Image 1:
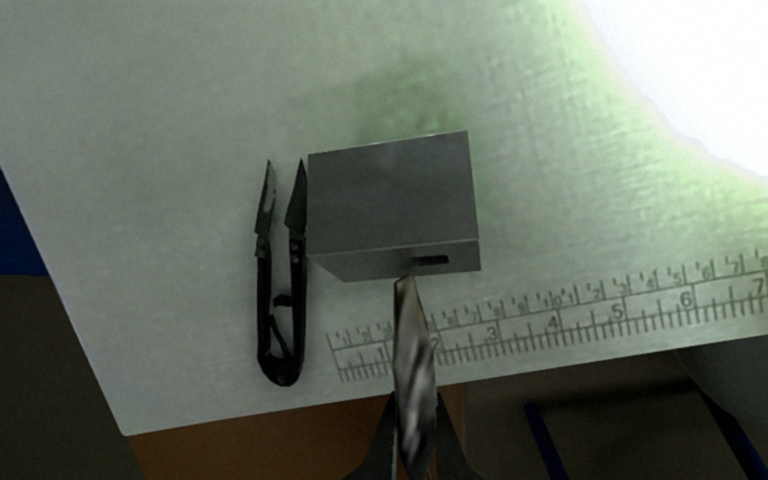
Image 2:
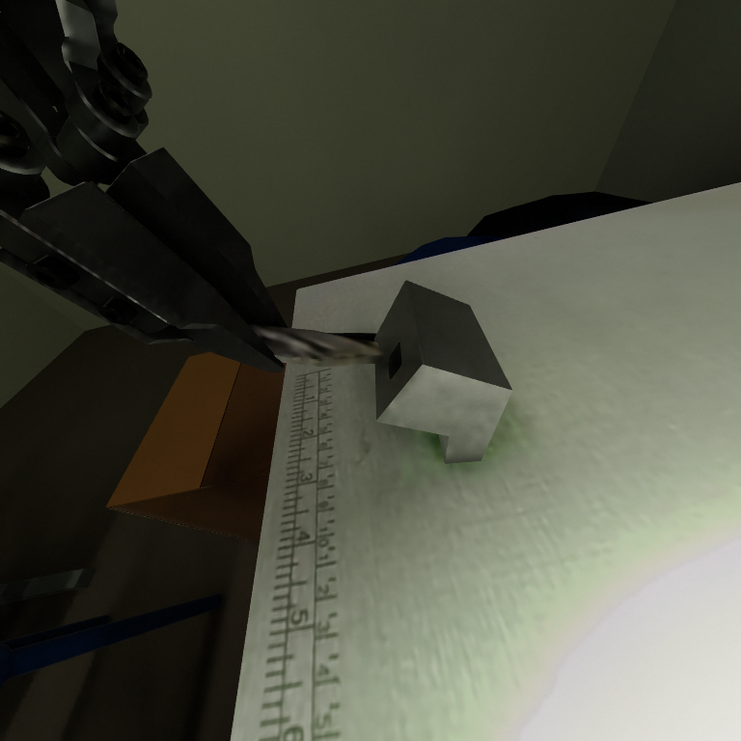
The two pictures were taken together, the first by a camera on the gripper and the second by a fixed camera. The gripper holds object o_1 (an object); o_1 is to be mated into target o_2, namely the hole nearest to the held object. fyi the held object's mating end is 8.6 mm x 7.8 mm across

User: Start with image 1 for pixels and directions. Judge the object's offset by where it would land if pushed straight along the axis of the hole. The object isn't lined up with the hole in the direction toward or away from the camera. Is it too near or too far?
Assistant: Too far

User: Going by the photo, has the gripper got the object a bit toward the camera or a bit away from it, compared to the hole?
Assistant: A bit away from the camera, 7.1 mm.

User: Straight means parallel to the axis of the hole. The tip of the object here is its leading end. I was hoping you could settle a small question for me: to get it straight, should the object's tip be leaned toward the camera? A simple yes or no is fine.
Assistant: No

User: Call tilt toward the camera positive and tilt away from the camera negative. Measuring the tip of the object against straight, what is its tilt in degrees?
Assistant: +14°

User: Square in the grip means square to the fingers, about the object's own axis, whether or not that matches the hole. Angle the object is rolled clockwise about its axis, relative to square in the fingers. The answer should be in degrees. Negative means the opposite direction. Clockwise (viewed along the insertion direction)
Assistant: 9

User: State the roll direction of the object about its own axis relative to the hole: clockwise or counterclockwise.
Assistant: Clockwise
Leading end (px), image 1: [407, 271]
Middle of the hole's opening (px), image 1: [429, 260]
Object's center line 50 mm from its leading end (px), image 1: [415, 447]
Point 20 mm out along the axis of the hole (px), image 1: [434, 333]
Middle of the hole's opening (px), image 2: [394, 361]
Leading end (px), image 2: [383, 356]
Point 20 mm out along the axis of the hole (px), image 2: [338, 344]
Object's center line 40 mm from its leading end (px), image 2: [275, 342]
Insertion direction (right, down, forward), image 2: [0.93, 0.24, 0.28]
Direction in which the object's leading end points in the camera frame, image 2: [0.99, 0.13, 0.08]
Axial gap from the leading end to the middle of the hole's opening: 1.1 mm
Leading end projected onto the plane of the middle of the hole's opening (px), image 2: [386, 357]
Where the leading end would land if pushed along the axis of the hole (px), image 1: [407, 268]
